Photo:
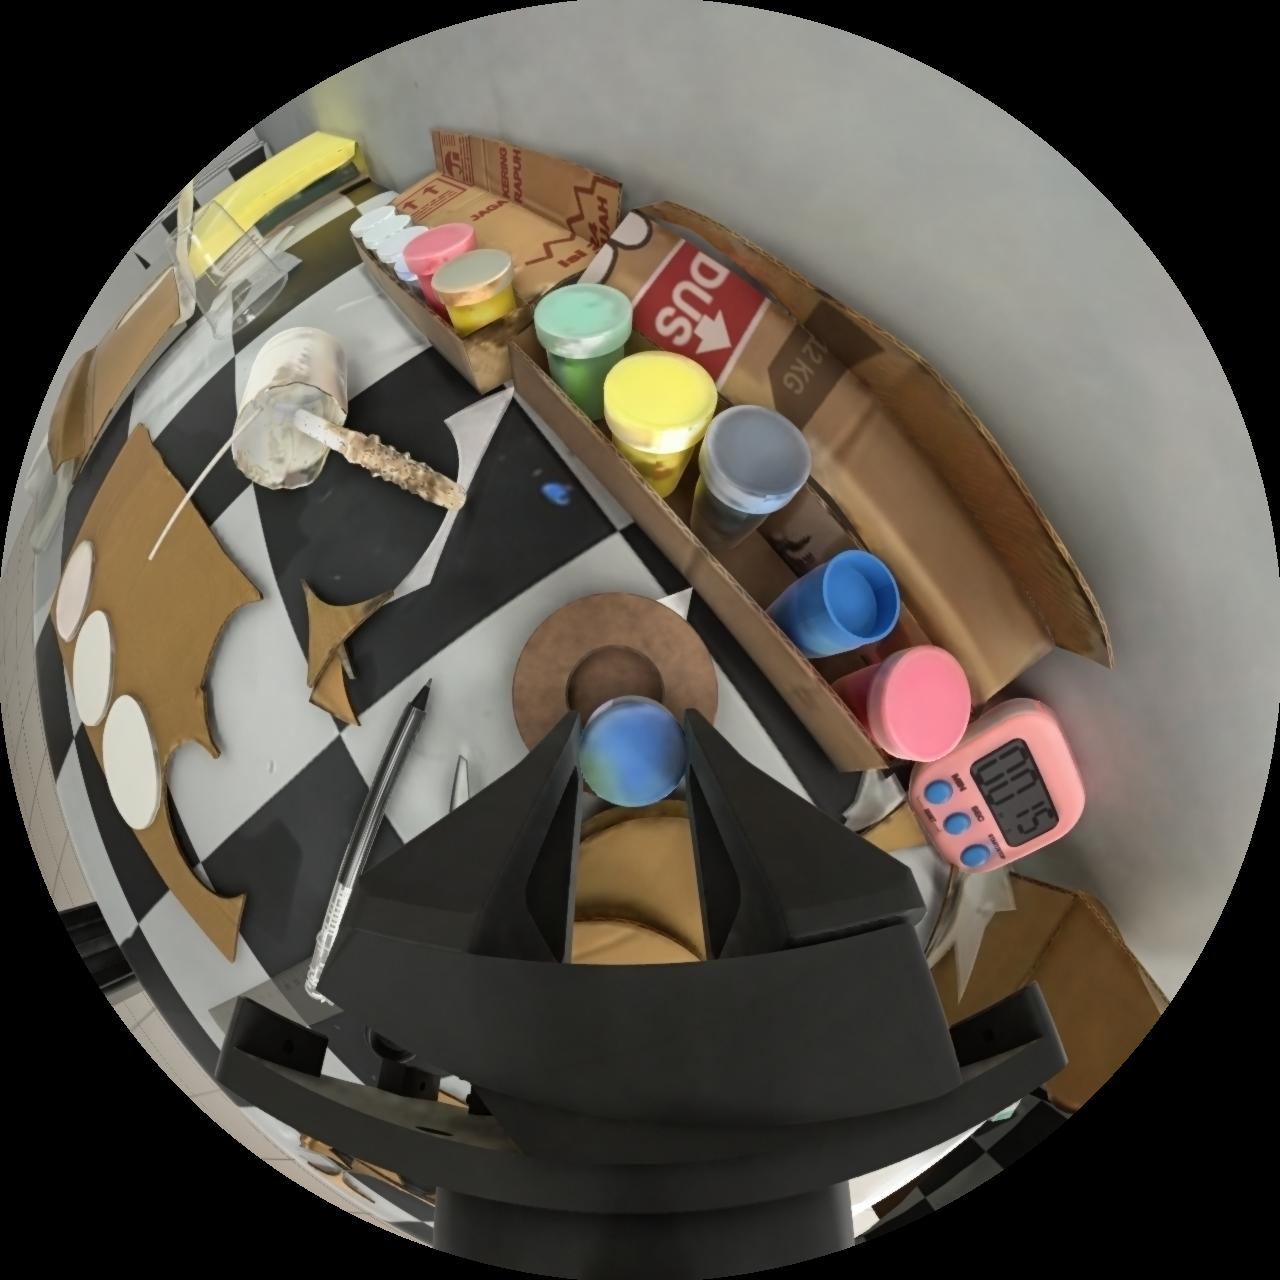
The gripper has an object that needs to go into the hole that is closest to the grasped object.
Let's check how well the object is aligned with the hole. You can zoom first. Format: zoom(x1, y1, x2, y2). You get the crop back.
zoom(450, 550, 750, 850)
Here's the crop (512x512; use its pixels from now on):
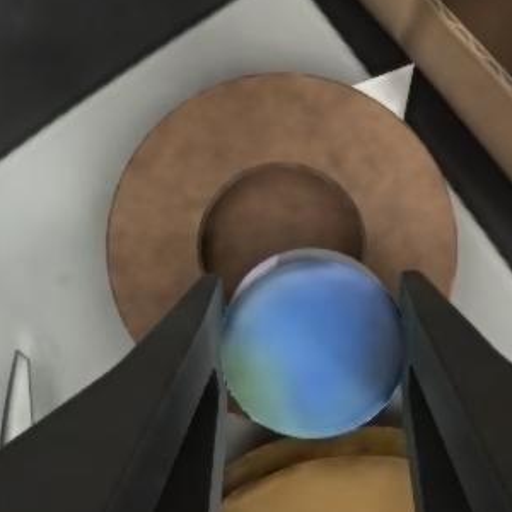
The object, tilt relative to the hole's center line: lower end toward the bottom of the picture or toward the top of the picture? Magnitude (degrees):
9° up
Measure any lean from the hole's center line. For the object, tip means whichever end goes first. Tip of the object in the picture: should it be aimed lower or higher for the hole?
lower
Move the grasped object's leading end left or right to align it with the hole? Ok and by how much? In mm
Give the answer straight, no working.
5 mm left
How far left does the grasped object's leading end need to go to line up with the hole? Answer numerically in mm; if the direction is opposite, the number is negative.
+5
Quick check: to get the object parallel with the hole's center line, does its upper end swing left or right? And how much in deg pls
0°
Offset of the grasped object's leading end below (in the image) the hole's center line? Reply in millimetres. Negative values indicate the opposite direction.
+15
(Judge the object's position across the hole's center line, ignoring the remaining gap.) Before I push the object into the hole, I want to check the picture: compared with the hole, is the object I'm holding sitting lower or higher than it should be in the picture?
lower
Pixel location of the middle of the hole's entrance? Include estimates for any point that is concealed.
(281, 246)
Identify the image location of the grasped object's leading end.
(310, 333)
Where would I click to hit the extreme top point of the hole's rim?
(282, 161)
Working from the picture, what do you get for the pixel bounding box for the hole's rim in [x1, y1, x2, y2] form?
[196, 161, 366, 331]
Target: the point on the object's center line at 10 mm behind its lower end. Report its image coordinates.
(313, 349)
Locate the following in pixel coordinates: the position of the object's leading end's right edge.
(396, 332)
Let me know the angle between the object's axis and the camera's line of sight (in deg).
14
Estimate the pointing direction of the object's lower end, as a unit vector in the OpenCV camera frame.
[-0.05, -0.01, 1.00]
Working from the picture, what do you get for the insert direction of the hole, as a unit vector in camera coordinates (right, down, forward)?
[-0.06, 0.15, 0.99]
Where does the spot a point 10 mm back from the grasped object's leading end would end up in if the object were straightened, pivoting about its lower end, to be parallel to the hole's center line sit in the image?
(313, 338)
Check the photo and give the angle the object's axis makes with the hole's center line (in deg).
9
